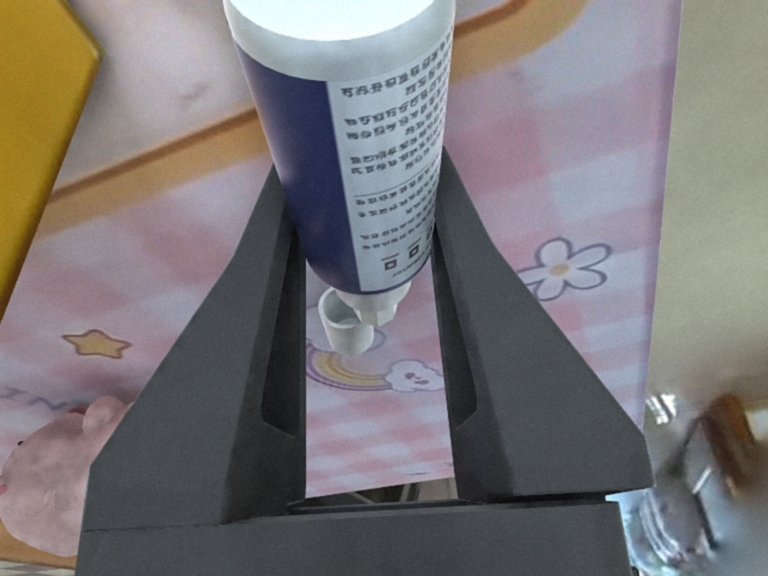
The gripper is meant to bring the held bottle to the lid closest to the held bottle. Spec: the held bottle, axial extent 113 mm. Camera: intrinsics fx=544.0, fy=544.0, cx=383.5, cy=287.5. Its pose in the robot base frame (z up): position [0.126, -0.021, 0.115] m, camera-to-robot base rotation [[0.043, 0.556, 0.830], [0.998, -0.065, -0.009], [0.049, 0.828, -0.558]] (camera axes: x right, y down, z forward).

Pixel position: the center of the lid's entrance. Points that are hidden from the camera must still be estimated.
(345, 305)
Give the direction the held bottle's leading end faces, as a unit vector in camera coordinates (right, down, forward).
[0.03, 0.43, 0.90]
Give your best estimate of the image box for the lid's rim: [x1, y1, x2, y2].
[323, 286, 367, 324]
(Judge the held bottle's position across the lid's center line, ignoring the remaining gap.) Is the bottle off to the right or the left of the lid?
It's off to the right.
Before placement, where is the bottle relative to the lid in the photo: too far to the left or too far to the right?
It's too far to the right.
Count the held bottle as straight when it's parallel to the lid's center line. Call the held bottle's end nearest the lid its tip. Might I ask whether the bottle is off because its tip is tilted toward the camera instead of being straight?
No
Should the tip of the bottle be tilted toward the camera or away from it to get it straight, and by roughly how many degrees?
Toward the camera, 8°
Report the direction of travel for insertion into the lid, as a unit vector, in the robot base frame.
[1.00, 0.00, 0.00]
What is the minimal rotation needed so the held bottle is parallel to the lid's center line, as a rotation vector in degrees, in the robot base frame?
[0, -8, 0]
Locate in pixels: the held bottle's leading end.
(375, 306)
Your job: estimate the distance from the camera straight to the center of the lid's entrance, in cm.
18.6 cm
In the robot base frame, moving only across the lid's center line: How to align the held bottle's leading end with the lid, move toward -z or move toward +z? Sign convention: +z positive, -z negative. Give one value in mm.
-8.0
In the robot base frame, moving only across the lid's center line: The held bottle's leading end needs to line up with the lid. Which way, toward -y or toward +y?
-y
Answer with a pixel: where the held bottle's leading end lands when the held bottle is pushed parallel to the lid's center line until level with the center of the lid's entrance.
(377, 323)
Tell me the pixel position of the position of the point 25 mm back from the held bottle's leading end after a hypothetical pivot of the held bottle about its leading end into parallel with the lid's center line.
(370, 258)
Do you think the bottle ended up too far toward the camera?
Yes
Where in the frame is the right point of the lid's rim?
(367, 301)
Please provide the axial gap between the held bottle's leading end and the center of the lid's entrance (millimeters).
10.7
